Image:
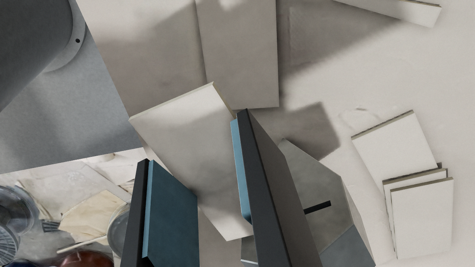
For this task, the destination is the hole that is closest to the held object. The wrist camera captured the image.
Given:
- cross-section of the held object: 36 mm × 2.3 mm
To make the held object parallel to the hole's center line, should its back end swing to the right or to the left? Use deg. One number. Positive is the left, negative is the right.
-1

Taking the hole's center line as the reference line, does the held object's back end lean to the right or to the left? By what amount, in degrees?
left, 1°

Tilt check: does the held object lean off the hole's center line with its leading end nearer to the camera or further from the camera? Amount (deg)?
0°

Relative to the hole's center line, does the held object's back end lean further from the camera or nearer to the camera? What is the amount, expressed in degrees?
0°

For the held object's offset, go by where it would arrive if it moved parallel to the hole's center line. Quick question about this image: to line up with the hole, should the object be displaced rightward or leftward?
It should be displaced rightward.

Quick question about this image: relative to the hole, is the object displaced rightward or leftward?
It's displaced leftward.

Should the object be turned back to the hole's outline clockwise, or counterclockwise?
counterclockwise

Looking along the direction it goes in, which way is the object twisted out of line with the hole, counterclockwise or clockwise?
It's twisted 7° clockwise out of line.

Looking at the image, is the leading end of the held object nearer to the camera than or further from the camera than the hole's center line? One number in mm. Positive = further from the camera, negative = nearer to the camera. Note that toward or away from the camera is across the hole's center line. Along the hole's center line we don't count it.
-3

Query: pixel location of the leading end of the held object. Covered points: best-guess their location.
x=262, y=230

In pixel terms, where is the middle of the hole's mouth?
x=291, y=216

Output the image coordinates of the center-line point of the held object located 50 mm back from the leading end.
x=202, y=147

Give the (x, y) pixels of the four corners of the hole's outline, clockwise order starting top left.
x=254, y=226, x=330, y=200, x=331, y=205, x=254, y=232

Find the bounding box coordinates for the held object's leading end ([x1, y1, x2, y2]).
[226, 218, 301, 241]

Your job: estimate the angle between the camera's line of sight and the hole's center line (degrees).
48°

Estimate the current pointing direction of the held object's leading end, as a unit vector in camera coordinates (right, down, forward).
[0.48, 0.73, 0.48]

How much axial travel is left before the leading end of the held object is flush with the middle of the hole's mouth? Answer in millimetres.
6 mm

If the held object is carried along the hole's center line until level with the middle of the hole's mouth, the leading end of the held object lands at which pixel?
x=268, y=238

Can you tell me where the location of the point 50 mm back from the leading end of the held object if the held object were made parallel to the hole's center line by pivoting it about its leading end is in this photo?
x=203, y=146

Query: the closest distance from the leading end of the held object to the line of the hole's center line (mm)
14 mm
